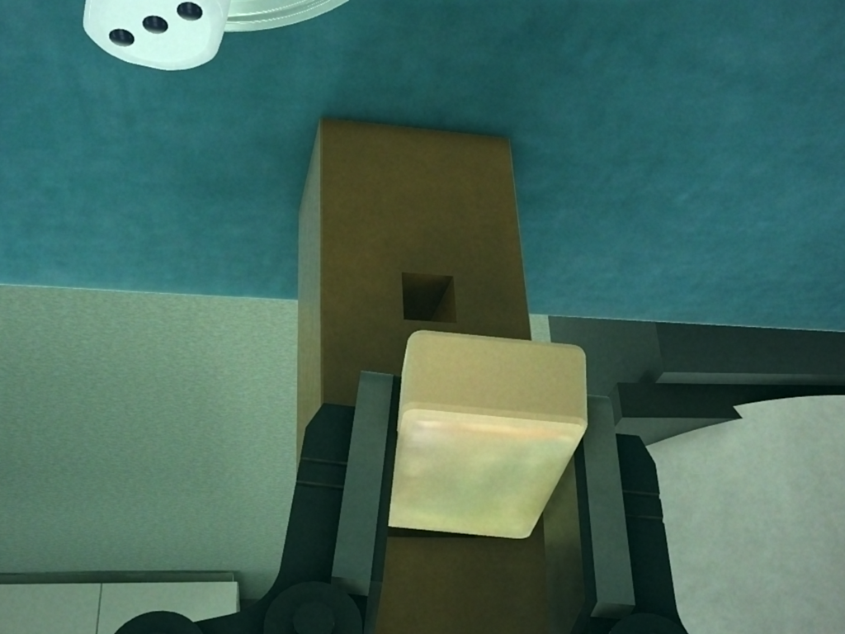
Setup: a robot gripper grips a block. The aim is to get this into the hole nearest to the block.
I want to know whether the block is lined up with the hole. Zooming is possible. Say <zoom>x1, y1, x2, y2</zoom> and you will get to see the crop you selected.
<zoom>190, 234, 590, 634</zoom>
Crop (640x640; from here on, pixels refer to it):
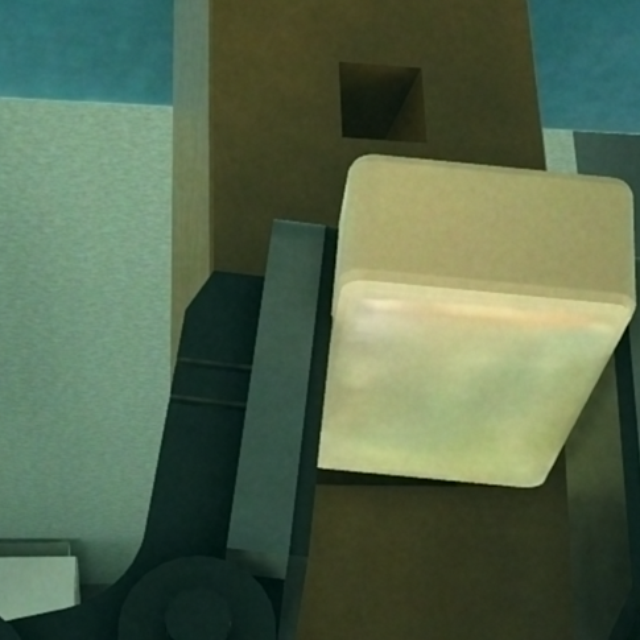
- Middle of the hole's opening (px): [401, 420]
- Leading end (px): [423, 425]
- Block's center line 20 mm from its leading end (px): [449, 341]
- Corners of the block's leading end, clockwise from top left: [315, 355], [537, 381], [535, 496], [303, 470]
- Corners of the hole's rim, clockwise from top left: [284, 352], [507, 360], [519, 488], [287, 484]
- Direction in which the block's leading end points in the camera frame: [-0.10, 0.57, 0.82]
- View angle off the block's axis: 26°
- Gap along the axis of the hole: 19.8 mm
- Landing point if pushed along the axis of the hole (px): [381, 476]
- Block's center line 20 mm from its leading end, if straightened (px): [475, 362]
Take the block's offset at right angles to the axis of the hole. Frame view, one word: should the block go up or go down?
up
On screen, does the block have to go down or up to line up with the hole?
Up
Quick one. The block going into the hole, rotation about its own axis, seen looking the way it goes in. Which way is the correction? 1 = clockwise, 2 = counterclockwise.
2
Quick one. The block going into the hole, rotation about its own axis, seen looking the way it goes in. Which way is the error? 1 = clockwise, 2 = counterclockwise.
1
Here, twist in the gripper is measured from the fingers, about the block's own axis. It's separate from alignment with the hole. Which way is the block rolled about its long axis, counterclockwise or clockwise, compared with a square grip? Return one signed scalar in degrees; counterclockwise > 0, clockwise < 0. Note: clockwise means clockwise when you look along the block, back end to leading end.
0
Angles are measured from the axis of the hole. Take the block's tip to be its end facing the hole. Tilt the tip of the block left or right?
Left
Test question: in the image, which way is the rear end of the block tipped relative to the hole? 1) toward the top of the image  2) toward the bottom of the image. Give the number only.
1
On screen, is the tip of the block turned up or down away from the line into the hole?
down
